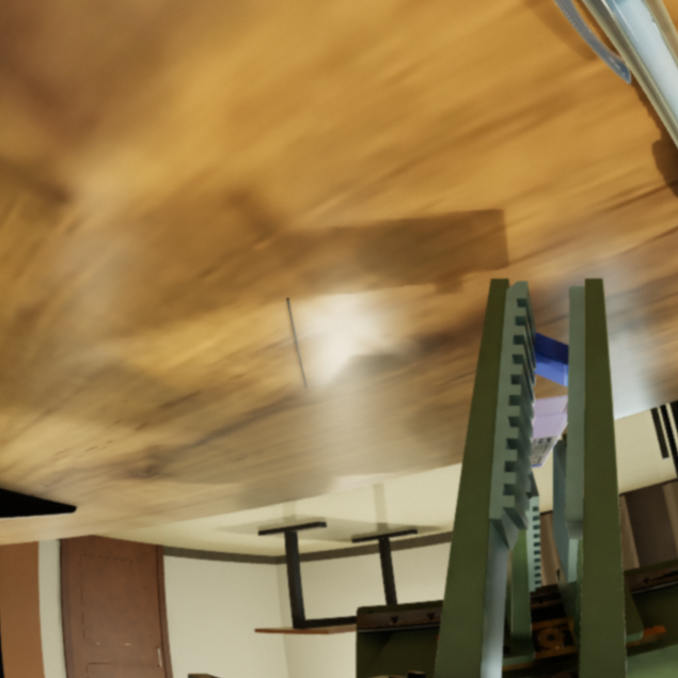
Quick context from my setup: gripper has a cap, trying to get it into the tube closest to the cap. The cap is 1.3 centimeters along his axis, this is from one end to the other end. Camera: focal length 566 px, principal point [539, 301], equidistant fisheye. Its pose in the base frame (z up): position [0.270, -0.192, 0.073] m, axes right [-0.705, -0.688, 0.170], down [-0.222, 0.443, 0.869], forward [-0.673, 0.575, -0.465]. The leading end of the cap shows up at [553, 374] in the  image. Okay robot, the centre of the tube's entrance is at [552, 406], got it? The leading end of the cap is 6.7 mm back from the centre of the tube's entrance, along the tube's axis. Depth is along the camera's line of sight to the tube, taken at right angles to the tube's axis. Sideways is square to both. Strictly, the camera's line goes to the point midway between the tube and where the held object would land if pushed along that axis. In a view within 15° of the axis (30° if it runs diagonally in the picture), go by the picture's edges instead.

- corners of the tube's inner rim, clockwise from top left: [532, 401], [569, 396], [572, 410], [534, 416]
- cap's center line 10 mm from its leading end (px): [551, 353]
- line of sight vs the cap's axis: 28.6°
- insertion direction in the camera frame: [-0.10, 0.47, 0.88]
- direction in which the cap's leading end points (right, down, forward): [0.08, 0.58, 0.81]
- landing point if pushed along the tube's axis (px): [550, 384]
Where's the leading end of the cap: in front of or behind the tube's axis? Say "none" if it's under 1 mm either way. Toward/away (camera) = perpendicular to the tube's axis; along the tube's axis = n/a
behind
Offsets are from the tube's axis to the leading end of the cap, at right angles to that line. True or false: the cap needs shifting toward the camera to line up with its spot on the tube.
True
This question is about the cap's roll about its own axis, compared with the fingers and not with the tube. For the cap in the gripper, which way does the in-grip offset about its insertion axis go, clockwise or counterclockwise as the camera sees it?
clockwise
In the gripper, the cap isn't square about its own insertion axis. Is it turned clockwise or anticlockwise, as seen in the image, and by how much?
clockwise, 25.3°
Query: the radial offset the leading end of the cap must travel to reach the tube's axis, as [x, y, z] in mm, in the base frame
[0.4, 0.4, 5.7]
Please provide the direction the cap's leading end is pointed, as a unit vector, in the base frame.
[-0.73, 0.67, 0.15]
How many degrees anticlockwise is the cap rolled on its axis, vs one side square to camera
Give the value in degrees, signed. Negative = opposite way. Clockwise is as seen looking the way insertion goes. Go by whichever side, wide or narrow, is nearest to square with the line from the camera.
-33.0
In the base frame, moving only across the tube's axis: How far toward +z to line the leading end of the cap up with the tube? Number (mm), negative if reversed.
5.7
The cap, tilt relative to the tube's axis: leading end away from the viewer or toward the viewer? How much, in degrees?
toward, 3.8°
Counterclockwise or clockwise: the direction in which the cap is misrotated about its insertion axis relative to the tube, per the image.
clockwise
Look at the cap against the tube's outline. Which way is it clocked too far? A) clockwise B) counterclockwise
A
